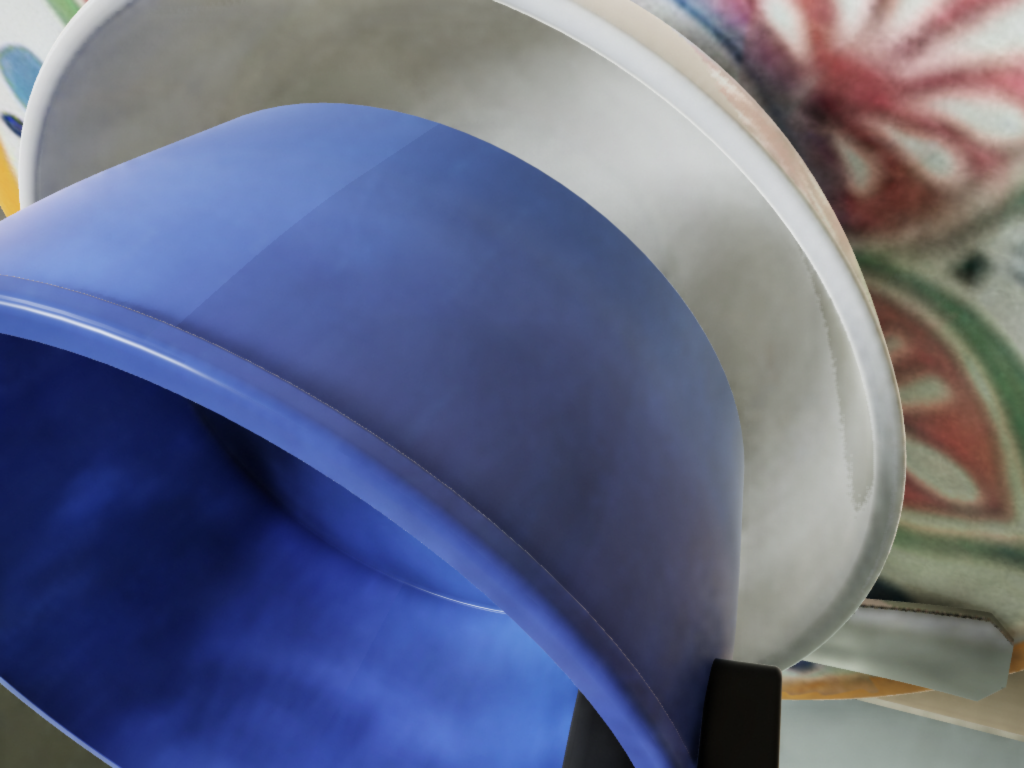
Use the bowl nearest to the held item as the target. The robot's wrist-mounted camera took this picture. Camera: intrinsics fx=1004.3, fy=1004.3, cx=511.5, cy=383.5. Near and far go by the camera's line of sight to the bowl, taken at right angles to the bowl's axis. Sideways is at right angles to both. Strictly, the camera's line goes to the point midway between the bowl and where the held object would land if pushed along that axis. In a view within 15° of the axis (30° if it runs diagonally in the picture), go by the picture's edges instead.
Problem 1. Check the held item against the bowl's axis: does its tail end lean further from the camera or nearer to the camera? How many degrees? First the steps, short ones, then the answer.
If it were straight, the held item would be seen about 51° from end-on
It's seen about 52° from end-on
Its tail end leans 52 - 51 = 1° further from the camera, so its leading end points nearer to the camera
So: Further, 1°
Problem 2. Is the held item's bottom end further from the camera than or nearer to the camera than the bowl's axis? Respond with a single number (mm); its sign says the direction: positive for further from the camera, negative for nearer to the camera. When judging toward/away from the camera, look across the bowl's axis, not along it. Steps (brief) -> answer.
Leading end at (424, 399), bowl at (414, 414)
Gap along the axis ≈ 4.9 mm
Pushed straight in, it lands at (439, 378)
Its miss has a component of 43.2 px nearer to the camera
Scale that way ≈ 4.17 px/mm
Offset = 43.2 / 4.17 = 10.4 mm
So: -10.4
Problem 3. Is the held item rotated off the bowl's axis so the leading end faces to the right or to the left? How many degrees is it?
Left, 1°
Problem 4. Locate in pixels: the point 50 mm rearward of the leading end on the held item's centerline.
(226, 692)
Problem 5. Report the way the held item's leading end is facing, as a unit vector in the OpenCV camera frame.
[0.38, -0.64, 0.66]
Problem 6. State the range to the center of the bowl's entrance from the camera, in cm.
15.7 cm
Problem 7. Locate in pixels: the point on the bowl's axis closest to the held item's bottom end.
(400, 435)
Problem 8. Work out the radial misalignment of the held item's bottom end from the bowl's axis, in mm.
10.4 mm
